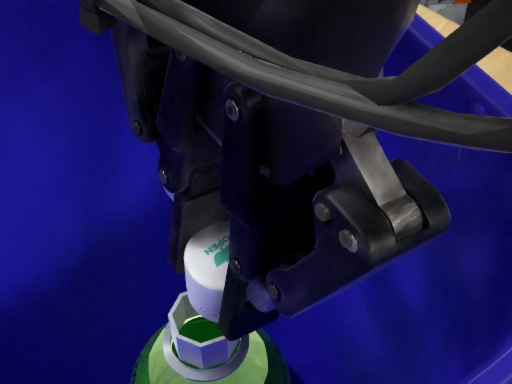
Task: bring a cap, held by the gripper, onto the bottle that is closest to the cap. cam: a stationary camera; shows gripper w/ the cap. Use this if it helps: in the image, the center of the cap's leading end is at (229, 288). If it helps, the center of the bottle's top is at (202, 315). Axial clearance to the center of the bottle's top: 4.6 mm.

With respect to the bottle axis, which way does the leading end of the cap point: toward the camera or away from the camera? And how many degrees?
Toward, 3°
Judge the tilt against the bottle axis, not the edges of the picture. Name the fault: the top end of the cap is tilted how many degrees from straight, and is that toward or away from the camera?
3 degrees away from the camera
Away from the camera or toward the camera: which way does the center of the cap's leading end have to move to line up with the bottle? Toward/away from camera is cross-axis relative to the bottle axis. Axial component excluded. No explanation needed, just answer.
Toward
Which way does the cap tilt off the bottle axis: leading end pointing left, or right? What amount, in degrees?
Left, 1°
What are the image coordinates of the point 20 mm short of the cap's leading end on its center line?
(227, 255)
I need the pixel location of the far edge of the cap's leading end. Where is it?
(225, 254)
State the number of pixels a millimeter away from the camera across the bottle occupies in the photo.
2.5
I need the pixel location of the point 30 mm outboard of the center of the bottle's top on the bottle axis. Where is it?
(197, 269)
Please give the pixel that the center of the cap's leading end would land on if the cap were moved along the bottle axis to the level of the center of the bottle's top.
(229, 295)
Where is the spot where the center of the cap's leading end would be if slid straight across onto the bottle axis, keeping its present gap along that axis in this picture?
(202, 309)
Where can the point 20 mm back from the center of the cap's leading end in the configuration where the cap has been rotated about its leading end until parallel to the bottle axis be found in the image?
(227, 257)
